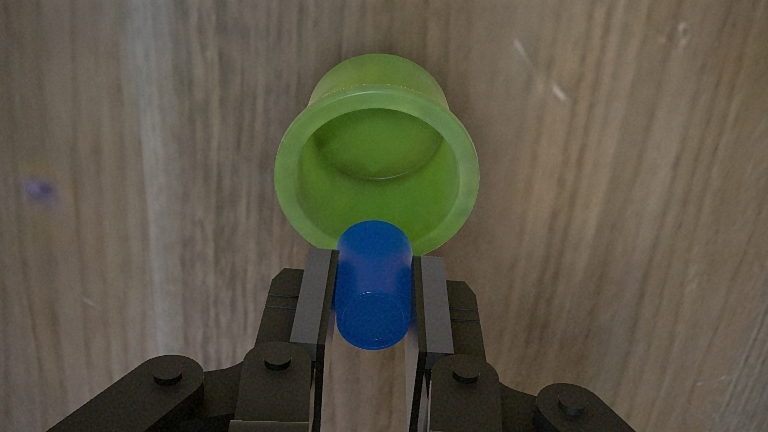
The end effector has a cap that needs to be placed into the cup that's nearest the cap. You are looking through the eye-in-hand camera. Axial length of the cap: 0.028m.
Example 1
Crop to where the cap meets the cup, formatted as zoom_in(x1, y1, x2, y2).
zoom_in(210, 0, 600, 390)
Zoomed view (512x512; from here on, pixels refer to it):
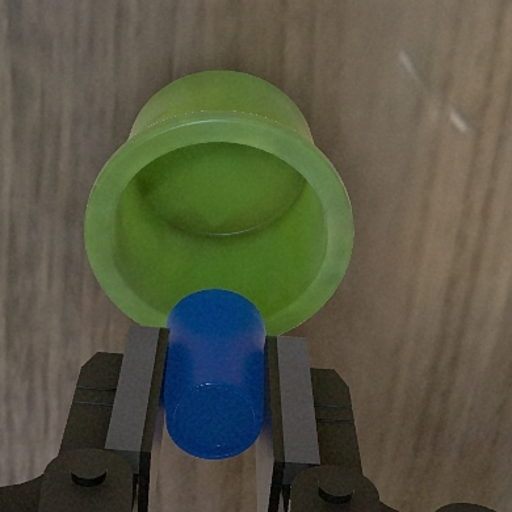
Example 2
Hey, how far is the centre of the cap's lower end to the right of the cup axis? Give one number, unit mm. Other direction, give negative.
-0.3
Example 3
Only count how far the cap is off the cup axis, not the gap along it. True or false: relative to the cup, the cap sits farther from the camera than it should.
True
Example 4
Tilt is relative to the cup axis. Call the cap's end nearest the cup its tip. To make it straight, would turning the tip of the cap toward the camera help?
Yes
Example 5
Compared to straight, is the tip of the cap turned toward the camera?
No
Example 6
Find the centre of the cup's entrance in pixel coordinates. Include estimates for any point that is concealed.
x=218, y=240
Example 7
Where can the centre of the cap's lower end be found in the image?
x=215, y=331
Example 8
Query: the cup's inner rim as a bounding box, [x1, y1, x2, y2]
[109, 143, 328, 328]
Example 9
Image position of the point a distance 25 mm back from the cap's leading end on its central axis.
x=214, y=412
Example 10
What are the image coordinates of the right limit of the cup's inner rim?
x=328, y=243
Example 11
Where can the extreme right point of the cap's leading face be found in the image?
x=265, y=332
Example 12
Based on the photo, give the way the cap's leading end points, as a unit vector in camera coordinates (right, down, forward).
[0.00, -0.49, 0.87]
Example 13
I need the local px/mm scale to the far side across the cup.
4.4
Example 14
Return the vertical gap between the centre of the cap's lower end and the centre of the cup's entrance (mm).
17.3 mm
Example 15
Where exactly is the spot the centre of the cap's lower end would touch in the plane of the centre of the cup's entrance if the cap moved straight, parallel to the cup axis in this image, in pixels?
x=216, y=278
